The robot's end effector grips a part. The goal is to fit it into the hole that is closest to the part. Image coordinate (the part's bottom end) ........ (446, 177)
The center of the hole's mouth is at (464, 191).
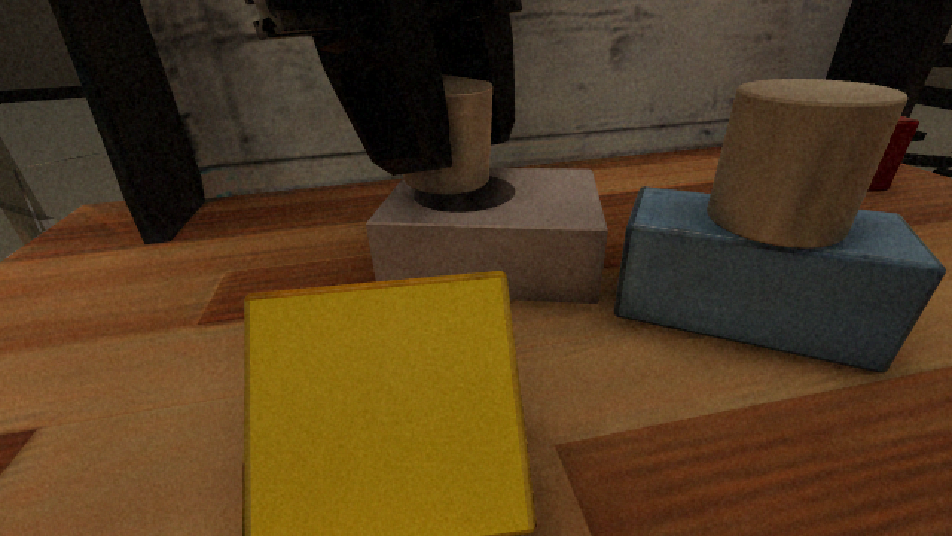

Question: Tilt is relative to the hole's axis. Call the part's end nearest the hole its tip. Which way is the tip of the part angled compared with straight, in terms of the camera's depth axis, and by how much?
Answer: Away from the camera, 2.4°
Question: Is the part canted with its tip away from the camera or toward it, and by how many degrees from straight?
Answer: Tip away from the camera, 2.4°
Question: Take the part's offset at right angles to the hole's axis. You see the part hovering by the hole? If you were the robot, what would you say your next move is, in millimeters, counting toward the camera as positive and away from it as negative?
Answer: +8 mm
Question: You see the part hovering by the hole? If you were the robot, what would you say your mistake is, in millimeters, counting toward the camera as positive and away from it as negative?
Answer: -8 mm
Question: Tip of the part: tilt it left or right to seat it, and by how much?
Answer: Right by 3.3°
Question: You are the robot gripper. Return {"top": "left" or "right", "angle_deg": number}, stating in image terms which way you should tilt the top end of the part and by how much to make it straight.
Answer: {"top": "left", "angle_deg": 3.3}
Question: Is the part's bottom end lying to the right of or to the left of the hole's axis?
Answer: Left
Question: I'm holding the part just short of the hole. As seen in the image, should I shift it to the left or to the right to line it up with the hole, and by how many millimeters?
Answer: To the right, 6 mm
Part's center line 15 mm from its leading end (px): (445, 132)
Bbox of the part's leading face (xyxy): [403, 162, 488, 195]
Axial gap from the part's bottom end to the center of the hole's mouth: 2 mm
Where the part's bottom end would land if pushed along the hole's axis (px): (447, 183)
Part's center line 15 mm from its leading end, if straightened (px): (443, 131)
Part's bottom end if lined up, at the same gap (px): (464, 185)
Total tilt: 4.0°
